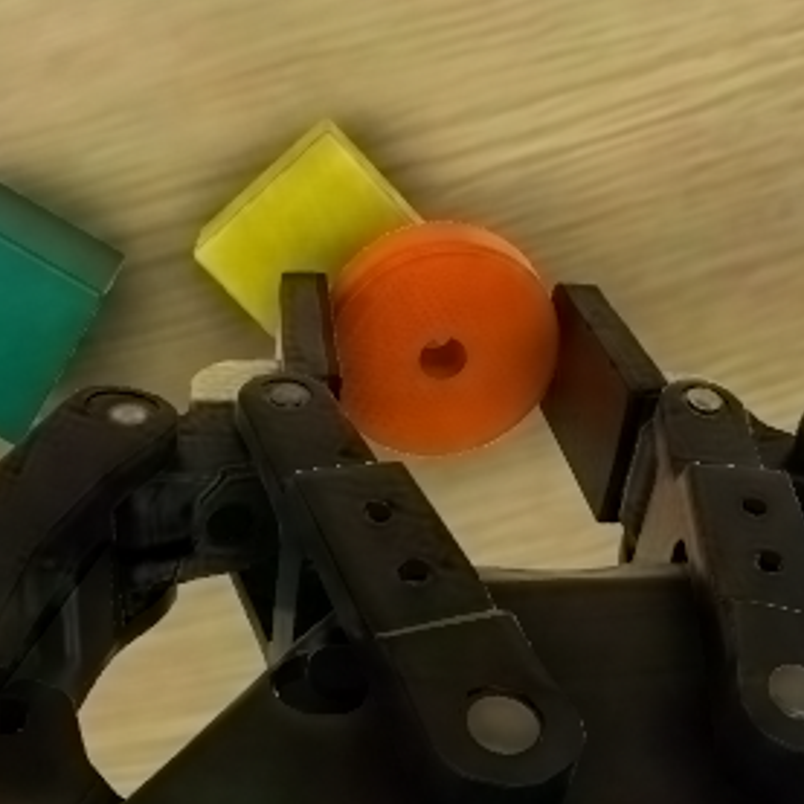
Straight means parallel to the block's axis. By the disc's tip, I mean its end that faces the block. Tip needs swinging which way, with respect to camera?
Away from the camera.
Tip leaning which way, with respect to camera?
Toward the camera.
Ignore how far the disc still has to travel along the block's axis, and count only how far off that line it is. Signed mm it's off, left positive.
-15.7 mm
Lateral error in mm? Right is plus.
15.7 mm
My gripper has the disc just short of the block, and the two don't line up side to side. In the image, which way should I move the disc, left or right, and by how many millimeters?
Left, 15.7 mm
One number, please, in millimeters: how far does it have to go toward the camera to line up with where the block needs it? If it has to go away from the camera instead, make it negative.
+11.9 mm
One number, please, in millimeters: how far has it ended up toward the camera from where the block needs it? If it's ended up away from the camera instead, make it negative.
-11.9 mm
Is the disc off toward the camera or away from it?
away
